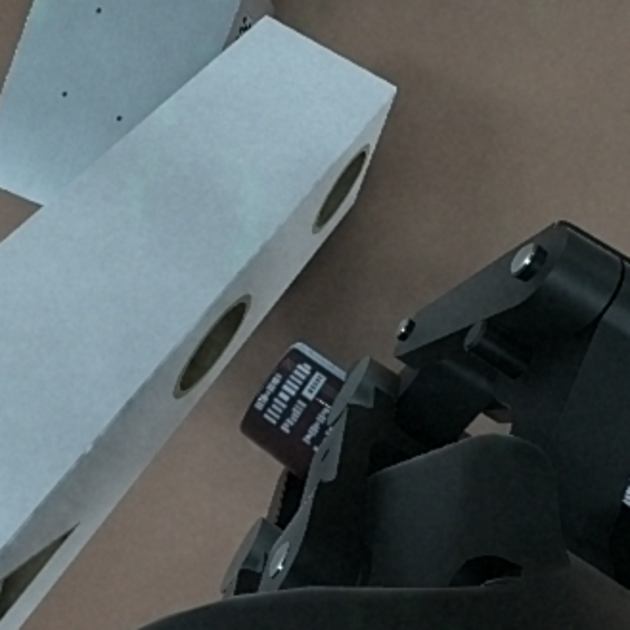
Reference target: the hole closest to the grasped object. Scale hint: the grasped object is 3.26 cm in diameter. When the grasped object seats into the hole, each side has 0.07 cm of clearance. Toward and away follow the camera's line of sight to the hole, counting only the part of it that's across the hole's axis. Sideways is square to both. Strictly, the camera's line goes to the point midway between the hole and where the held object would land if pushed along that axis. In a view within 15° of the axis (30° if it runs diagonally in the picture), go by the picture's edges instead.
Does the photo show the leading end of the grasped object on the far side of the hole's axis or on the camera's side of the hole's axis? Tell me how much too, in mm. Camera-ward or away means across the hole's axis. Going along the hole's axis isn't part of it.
Unclear from this view: probably between 10 mm to the camera's side and 3 mm to the far side. A closer look or another angle would help.
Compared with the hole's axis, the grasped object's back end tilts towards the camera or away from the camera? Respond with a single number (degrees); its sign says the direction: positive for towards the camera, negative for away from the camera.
1
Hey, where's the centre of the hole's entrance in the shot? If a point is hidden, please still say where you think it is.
[214, 346]
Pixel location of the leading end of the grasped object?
[268, 385]
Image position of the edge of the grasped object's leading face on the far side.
[272, 388]
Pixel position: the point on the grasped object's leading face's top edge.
[298, 341]
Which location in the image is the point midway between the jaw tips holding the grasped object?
[348, 438]
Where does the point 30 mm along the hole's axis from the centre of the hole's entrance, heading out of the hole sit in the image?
[291, 402]
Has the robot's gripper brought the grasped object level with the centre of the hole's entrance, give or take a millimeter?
No
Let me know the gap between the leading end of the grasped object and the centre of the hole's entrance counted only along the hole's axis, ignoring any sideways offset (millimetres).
22
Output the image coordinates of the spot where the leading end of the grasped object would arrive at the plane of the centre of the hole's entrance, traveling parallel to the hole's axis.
[213, 344]
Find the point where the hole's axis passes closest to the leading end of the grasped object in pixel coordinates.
[269, 386]
